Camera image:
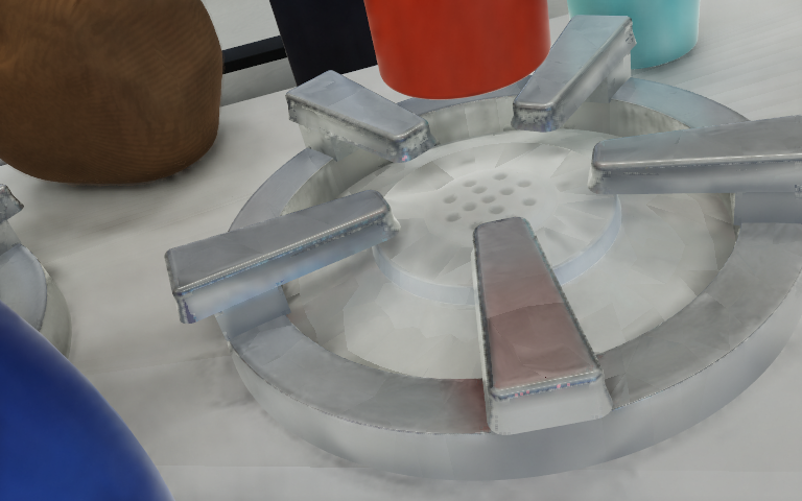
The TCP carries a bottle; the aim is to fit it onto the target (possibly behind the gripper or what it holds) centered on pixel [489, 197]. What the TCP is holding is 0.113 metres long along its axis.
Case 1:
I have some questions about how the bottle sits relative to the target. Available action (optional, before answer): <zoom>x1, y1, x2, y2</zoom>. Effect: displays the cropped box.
<zoom>210, 0, 600, 390</zoom>
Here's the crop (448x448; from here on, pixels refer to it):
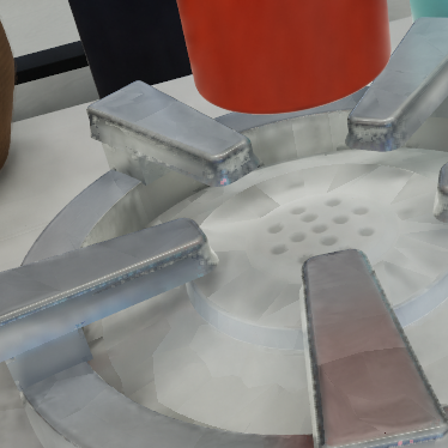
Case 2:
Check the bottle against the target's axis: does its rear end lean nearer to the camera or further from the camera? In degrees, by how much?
2° nearer
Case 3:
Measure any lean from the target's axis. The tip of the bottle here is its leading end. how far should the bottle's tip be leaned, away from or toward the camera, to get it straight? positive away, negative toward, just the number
-2°
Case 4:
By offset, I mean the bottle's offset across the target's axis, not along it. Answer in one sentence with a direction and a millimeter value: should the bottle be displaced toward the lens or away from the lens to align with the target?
It should be displaced 5.0 mm toward the lens.
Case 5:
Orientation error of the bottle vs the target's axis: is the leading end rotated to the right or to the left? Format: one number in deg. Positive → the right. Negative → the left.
-1
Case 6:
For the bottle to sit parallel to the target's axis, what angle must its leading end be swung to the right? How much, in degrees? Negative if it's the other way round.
1
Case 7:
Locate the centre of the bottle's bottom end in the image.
(292, 68)
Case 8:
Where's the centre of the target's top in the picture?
(320, 226)
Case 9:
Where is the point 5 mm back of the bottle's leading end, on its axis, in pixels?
(288, 42)
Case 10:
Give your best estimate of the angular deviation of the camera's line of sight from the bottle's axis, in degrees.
65
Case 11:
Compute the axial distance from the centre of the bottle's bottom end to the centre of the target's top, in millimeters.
31.4
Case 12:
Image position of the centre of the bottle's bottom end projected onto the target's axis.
(295, 79)
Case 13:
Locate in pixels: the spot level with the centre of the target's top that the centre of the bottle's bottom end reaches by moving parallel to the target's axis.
(316, 213)
